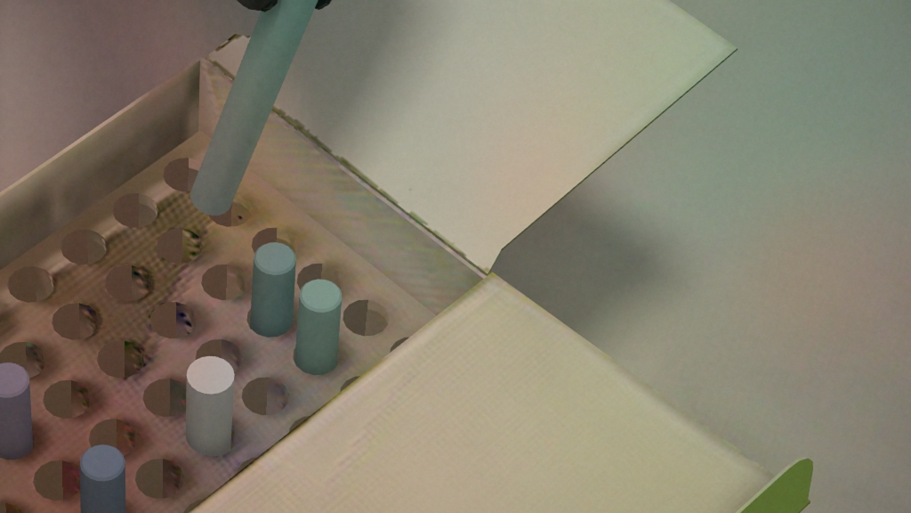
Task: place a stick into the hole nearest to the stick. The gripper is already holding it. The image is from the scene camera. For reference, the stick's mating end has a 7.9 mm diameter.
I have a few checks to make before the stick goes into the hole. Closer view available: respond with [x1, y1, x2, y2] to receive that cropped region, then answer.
[70, 100, 330, 360]
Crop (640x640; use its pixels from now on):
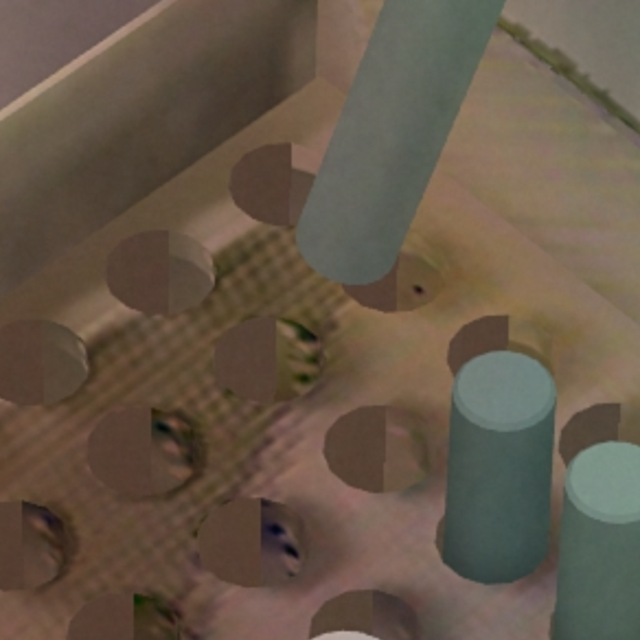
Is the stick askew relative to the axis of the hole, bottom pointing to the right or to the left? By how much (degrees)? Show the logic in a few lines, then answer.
Bottom at (344, 247)
20 mm back along its center line: (411, 83)
If it were straight, that would be at (349, 70)
The difference has a component of 61.8 px to the right
At about 13.59 px/mm, that's 61.8 / 13.59 = 4.5 mm
Its top leans asin(4.5 / 20) = 13° that way, so its bottom points to the left
Answer: 13 degrees left
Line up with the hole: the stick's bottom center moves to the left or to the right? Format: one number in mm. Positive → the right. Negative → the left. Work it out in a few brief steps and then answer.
Bottom at (344, 247), hole at (379, 449)
Gap along the axis ≈ 22.1 mm
Pushed straight in, it lands at (338, 432)
Its miss has a component of 41.4 px to the left
Scale that way ≈ 12.84 px/mm
Offset = 41.4 / 12.84 = 3.2 mm
Answer: +3.2
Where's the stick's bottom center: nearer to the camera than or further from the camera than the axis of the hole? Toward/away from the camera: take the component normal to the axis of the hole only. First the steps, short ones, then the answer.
Bottom at (344, 247), hole at (379, 449)
Gap along the axis ≈ 22.1 mm
Pushed straight in, it lands at (338, 432)
Its miss has a component of 15.5 px further from the camera
Scale that way ≈ 9.92 px/mm
Offset = 15.5 / 9.92 = 1.6 mm
Answer: Further
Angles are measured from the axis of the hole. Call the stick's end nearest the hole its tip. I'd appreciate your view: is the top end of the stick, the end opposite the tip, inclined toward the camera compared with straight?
Yes
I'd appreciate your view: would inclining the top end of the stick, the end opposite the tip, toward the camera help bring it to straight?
No
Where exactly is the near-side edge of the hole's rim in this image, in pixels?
(378, 493)
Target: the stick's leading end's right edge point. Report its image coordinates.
(395, 256)
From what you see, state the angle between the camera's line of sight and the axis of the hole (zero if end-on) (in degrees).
39
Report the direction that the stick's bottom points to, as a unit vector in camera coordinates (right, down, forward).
[-0.31, 0.59, 0.74]
